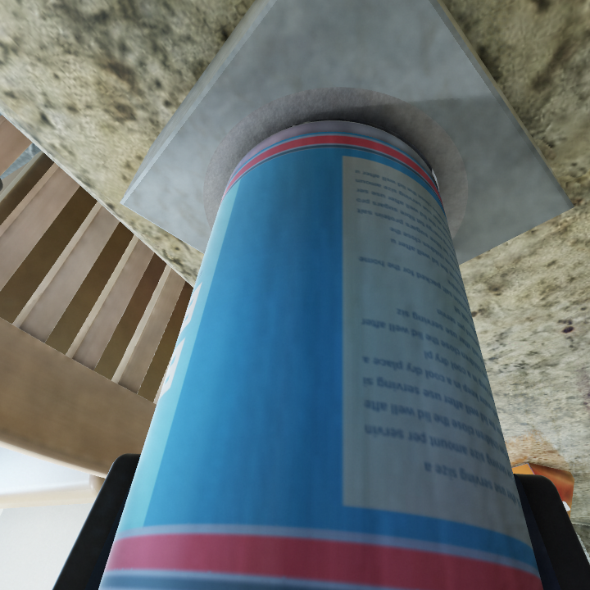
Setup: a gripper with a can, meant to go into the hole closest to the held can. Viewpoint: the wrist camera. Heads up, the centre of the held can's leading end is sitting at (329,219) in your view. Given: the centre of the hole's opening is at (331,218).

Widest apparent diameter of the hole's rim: 211 px
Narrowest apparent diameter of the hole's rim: 166 px
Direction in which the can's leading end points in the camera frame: [0.08, -0.76, 0.64]
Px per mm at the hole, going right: 2.8
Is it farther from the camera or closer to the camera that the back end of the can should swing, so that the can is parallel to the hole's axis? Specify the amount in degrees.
Farther, 1°
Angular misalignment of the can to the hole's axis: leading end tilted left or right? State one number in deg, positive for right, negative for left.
1
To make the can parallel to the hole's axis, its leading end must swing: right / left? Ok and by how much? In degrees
Left, 1°
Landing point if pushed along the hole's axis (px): (329,210)
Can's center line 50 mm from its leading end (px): (325,343)
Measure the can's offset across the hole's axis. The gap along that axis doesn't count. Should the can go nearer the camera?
No
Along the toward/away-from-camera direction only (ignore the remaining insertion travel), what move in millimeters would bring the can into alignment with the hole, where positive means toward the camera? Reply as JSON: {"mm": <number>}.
{"mm": -4}
